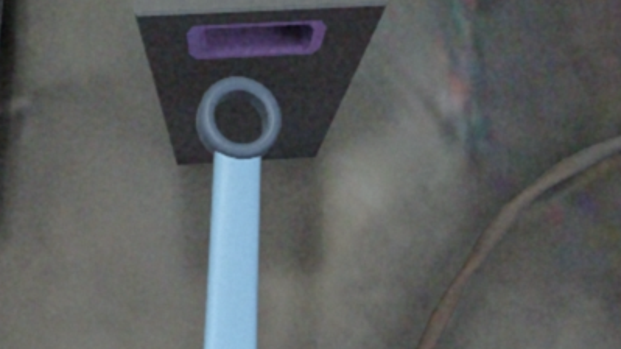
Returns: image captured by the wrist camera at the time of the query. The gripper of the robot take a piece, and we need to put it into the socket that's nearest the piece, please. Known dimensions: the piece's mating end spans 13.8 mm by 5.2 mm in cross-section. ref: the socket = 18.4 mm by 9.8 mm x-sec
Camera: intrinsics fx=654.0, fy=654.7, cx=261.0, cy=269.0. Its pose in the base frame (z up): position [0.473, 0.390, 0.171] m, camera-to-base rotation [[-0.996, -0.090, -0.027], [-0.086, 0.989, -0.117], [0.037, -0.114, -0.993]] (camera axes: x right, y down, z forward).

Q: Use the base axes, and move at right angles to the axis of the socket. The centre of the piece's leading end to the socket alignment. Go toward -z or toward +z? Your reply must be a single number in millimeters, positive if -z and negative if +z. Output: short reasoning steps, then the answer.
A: Move to the right ≈ 3.1 mm, along [-0.99, -0.16, 0.05]
Move further from the camera ≈ -1.9 mm, along [-0.05, -0.01, -1.00]
z: 3.1 × 0.05 + -1.9 × -1.0 = 2.1 mm
Answer: -2.1
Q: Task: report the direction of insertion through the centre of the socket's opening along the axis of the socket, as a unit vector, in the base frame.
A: [0.16, -0.99, 0.00]
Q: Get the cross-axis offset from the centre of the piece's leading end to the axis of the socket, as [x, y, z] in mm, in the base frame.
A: [-2.9, -0.5, 2.0]
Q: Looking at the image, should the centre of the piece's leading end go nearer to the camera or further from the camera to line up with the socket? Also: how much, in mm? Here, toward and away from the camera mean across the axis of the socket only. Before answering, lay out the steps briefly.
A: Leading end at (240, 80), socket at (256, 40)
Gap along the axis ≈ 5.8 mm
Pushed straight in, it lands at (238, 47)
Its miss has a component of 5.1 px further from the camera
Scale that way ≈ 2.75 px/mm
Offset = 5.1 / 2.75 = 1.9 mm
Answer: 1.9 mm nearer
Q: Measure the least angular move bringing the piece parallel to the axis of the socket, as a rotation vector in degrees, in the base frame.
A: [1, 0, 6]
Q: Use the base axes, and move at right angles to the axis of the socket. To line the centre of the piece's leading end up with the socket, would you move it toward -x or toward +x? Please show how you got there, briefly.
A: Move to the right ≈ 3.1 mm, along [-0.99, -0.16, 0.05]
Move further from the camera ≈ -1.9 mm, along [-0.05, -0.01, -1.00]
x: 3.1 × -0.99 + -1.9 × -0.05 = -3.0 mm
Answer: -x
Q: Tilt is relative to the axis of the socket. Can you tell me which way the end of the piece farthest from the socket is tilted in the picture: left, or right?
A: Left
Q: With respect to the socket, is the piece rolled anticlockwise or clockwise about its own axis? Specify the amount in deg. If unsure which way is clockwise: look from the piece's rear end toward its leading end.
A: 11° clockwise
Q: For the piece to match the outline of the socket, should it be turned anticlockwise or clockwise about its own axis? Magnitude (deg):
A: 11° anticlockwise
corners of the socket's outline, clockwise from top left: (198, 29), (315, 23), (307, 51), (201, 56)
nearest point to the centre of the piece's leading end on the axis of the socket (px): (258, 74)
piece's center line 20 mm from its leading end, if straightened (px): (249, 198)
